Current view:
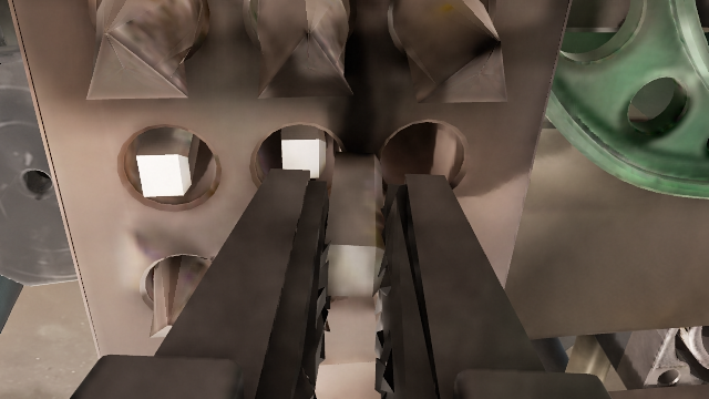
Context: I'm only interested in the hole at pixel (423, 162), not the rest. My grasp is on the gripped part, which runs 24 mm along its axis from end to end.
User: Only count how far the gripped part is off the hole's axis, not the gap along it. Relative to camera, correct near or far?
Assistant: Far
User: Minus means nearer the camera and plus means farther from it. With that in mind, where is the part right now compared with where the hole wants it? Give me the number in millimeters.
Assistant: -3.2 mm
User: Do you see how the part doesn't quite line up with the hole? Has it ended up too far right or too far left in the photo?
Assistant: It's ended up too far left.
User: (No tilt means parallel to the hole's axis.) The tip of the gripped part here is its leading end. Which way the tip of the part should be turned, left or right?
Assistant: It should be turned to the left.
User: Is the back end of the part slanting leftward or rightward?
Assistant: It slants leftward.
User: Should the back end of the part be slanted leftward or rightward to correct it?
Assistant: It should be slanted rightward.
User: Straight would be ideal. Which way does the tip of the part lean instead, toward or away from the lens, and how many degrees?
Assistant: Away from the lens, 8.5°
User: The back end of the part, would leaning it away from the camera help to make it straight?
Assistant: Yes
